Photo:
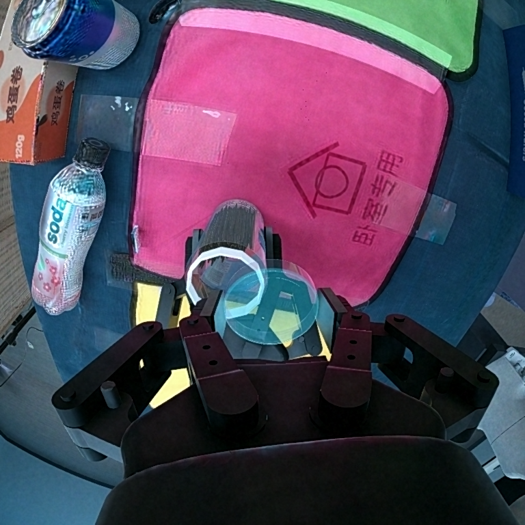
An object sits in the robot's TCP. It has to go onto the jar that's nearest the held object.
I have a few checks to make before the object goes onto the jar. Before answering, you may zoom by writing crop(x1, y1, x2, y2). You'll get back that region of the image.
crop(110, 80, 400, 370)
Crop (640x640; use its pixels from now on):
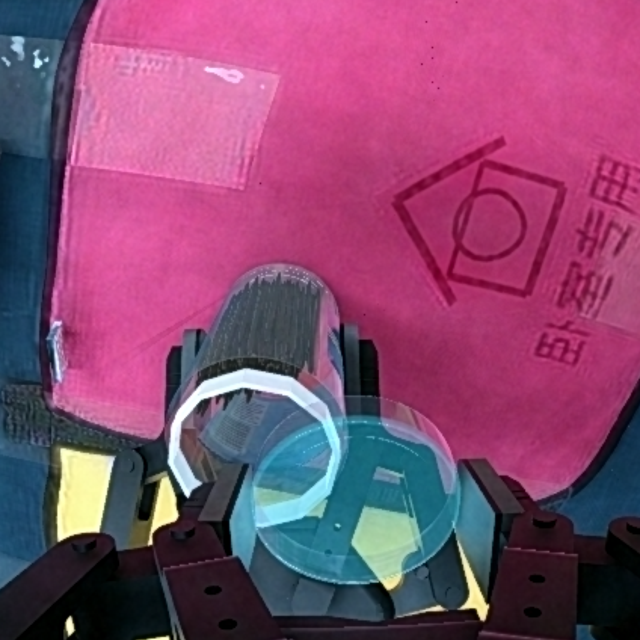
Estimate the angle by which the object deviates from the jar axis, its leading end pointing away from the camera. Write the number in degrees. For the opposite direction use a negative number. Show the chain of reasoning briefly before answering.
Leading end at (354, 483)
10 mm back along its center line: (356, 506)
If it were straight, that would be at (355, 506)
The difference has a component of 0.1 px away from the camera
At about 3.07 px/mm, that's 0.1 / 3.07 = 0.0 mm
Its tail end leans asin(0.0 / 10) = 0° that way
Answer: 0
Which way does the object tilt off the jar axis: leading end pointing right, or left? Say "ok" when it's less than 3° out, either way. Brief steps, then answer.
Leading end at (354, 483)
10 mm back along its center line: (356, 506)
If it were straight, that would be at (355, 506)
The difference has a component of 0.2 px right
At about 3.88 px/mm, that's 0.2 / 3.88 = 0.1 mm
Its tail end leans asin(0.1 / 10) = 1° that way, so its leading end points left
Answer: ok
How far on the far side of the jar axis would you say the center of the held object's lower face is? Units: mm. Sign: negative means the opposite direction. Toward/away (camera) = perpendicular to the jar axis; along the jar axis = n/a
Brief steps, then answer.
Leading end at (354, 483), jar at (252, 461)
Gap along the axis ≈ 5.7 mm
Pushed straight on, it lands at (353, 471)
Its miss has a component of 4.2 px away from the camera
Scale that way ≈ 2.98 px/mm
Offset = 4.2 / 2.98 = 1.4 mm
Answer: 1.4
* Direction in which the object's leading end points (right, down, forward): [-0.02, -0.48, 0.88]
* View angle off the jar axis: 35°
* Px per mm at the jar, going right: 3.6
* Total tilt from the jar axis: 0°
